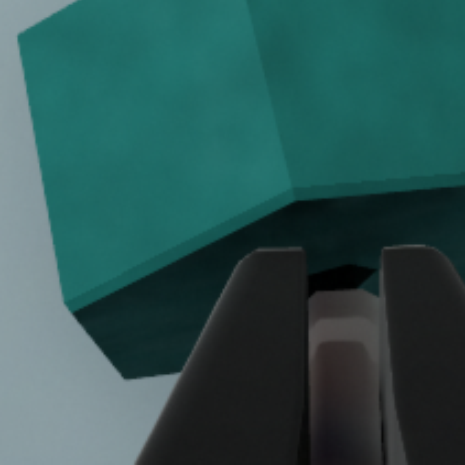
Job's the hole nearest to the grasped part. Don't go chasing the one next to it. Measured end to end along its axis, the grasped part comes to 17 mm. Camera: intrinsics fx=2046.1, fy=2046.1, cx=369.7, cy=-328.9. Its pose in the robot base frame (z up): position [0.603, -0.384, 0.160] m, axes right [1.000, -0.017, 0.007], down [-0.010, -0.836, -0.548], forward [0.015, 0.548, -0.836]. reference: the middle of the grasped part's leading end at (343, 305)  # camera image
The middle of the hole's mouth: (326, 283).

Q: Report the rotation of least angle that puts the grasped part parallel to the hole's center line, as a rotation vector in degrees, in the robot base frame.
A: [5, 1, 14]
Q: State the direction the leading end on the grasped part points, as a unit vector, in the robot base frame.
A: [0.00, 1.00, -0.09]
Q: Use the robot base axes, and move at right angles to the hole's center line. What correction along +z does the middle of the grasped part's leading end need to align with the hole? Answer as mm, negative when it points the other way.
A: -3
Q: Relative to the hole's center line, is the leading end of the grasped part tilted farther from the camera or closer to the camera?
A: farther
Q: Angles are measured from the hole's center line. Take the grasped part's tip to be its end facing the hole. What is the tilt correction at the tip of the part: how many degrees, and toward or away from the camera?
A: 6° toward the camera
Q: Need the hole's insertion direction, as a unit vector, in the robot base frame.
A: [-0.23, 0.97, 0.00]
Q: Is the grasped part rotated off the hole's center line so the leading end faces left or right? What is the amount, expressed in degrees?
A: 13° right
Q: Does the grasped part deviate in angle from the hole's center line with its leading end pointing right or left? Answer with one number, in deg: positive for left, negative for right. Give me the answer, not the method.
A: -13
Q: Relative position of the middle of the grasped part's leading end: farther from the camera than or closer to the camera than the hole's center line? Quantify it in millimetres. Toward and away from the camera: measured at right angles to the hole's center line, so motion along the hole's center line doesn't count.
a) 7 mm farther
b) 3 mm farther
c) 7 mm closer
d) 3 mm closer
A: d
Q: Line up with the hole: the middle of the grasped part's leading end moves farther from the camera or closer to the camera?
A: farther
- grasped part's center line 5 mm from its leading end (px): (344, 397)
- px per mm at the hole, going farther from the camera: 5.1
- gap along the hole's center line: 2 mm
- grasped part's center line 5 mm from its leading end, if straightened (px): (366, 396)
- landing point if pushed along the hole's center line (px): (333, 264)
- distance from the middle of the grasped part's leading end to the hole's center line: 3 mm
